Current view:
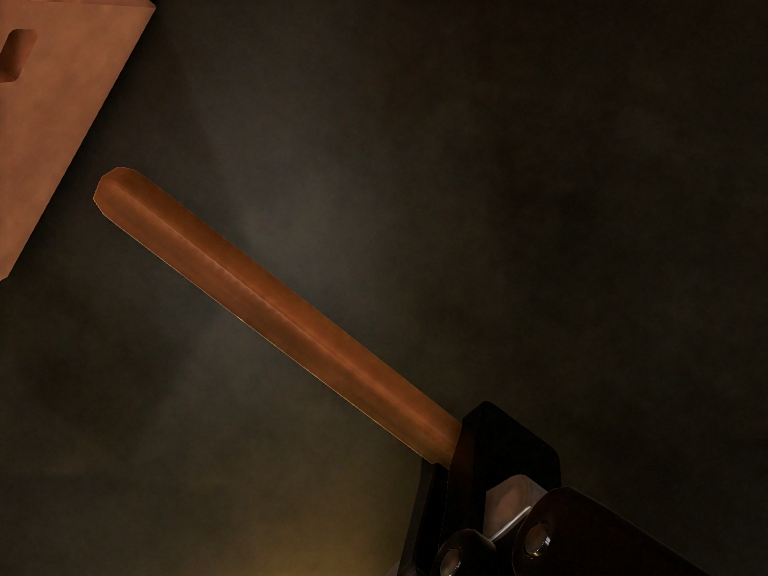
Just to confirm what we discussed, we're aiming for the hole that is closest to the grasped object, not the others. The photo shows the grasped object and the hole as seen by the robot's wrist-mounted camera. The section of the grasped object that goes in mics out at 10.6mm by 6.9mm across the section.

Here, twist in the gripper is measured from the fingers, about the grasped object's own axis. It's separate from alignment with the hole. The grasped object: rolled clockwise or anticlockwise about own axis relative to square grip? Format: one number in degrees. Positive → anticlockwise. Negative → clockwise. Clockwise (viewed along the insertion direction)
10

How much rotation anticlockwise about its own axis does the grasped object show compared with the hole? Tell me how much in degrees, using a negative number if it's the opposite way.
16

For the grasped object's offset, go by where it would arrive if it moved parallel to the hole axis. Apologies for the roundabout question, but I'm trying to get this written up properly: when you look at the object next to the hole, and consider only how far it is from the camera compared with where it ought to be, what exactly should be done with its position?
Move it closer to the camera

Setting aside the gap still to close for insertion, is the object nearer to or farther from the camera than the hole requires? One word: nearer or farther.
farther

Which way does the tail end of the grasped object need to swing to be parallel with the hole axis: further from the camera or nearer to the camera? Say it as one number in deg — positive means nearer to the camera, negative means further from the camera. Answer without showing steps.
0

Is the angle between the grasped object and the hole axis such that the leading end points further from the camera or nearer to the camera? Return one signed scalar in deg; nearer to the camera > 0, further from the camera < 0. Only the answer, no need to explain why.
0

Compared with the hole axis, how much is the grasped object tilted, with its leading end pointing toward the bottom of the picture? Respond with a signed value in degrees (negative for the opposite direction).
0

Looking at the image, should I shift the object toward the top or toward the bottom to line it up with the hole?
Shift it toward the top of the image.

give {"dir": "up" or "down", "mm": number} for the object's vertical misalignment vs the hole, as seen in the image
{"dir": "down", "mm": 8}

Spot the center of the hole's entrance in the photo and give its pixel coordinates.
[14, 56]

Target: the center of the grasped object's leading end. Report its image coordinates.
[105, 181]

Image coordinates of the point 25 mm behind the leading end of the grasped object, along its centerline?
[209, 260]

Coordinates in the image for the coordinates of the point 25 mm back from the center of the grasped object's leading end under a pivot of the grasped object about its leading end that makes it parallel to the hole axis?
[209, 261]
